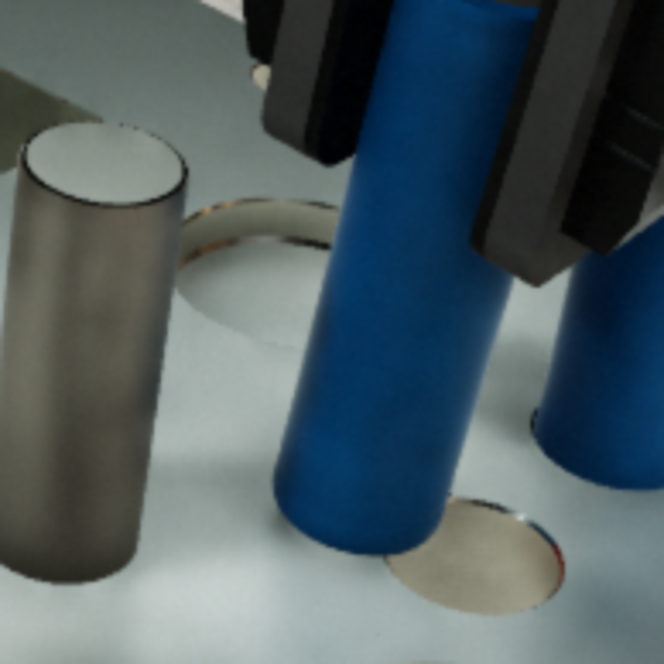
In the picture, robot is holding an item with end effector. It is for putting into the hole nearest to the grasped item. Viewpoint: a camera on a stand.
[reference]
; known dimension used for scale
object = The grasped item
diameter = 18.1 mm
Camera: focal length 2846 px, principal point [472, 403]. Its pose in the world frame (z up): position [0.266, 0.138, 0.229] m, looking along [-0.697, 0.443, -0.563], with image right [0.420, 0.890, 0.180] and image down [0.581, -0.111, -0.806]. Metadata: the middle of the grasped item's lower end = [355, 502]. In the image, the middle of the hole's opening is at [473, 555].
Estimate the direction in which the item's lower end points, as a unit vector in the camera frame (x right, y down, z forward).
[-0.24, 0.79, 0.57]
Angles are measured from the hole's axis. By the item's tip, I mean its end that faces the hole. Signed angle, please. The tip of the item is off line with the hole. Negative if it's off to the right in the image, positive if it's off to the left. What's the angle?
3°
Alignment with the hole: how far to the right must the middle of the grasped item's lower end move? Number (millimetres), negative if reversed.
+13.0
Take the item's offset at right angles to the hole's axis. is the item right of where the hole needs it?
no
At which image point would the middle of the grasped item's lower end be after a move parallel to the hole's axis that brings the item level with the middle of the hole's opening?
[352, 517]
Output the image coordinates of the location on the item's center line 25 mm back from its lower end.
[409, 308]
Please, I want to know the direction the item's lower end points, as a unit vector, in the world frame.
[-0.04, -0.04, -1.00]
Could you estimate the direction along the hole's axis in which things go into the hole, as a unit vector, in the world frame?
[0.00, 0.00, -1.00]
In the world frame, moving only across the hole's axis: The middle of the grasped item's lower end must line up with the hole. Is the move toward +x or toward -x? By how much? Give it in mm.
8.5 mm +x
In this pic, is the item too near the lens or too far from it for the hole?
Too far
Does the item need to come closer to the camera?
Yes.
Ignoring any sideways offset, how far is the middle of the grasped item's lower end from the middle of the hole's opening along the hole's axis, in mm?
2.0 mm
